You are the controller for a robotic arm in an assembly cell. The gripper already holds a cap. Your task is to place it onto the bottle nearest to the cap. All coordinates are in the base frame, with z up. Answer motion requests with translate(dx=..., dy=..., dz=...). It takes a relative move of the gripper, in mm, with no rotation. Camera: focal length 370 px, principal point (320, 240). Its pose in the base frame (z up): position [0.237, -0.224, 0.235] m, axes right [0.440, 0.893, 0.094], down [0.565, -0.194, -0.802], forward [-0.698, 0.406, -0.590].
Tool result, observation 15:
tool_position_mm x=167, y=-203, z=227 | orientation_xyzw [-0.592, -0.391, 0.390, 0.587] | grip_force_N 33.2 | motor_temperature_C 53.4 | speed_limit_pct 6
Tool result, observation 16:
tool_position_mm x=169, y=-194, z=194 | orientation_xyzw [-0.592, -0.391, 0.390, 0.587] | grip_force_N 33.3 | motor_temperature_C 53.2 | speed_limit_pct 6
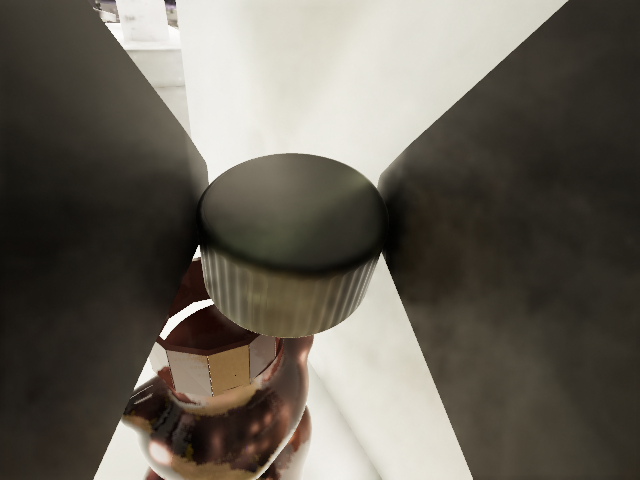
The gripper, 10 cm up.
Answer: translate(dx=0, dy=0, dz=100)

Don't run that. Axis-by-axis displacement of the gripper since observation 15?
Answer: x=2, y=9, z=-33
